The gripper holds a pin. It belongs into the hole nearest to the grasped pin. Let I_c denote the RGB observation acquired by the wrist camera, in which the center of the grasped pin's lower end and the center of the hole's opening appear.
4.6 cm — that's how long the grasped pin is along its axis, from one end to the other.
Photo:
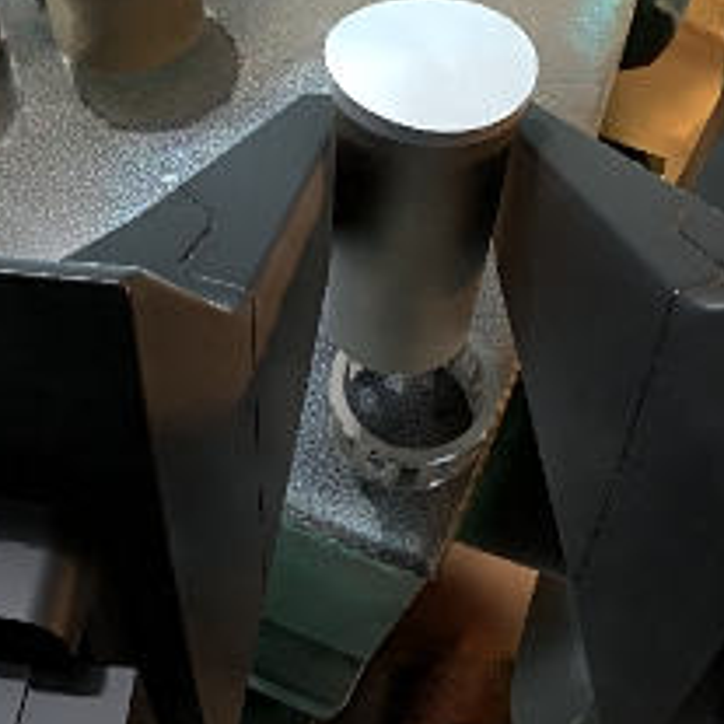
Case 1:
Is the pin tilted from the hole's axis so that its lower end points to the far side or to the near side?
Near side

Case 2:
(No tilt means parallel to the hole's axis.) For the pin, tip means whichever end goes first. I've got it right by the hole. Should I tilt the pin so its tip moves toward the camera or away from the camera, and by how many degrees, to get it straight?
Tip away from the camera, 7°

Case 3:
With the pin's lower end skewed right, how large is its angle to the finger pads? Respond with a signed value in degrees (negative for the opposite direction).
0

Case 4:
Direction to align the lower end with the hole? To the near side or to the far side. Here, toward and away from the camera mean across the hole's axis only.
Near side

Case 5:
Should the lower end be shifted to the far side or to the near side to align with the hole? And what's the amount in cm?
Near side, 0.5 cm

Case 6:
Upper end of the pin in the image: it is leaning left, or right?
left

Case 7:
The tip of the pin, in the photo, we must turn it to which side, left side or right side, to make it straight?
left

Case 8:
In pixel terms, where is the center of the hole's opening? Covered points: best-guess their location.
(415, 383)

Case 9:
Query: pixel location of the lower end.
(398, 316)

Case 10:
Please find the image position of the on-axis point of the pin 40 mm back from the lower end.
(426, 96)

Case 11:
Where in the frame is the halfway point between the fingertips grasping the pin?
(402, 137)

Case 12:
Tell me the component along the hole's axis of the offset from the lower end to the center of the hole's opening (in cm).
0.9 cm

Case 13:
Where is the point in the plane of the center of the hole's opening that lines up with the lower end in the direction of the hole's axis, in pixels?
(392, 343)
